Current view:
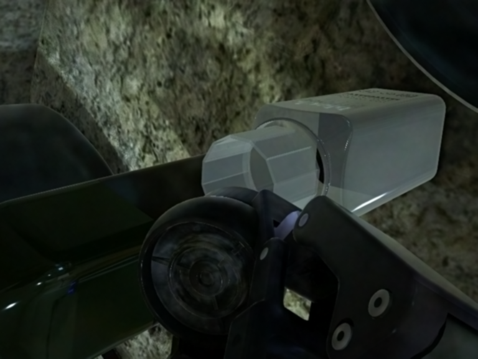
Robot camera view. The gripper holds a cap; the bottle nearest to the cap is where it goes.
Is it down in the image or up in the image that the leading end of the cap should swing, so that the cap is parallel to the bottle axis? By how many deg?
Down, 9°
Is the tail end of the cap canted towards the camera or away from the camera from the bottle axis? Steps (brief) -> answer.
Leading end at (239, 243)
30 mm back along its center line: (210, 273)
If it were straight, that would be at (185, 267)
The difference has a component of 17.3 px towards the camera
At about 1.85 px/mm, that's 17.3 / 1.85 = 9.4 mm
Its tail end leans asin(9.4 / 30) = 18° that way, so its leading end points away from the camera
=> Towards
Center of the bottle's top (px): (236, 184)
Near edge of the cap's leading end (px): (290, 222)
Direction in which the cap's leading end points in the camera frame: [0.33, -0.24, 0.91]
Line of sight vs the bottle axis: 43°
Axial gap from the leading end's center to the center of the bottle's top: 10.2 mm
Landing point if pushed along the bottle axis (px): (255, 236)
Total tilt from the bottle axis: 21°
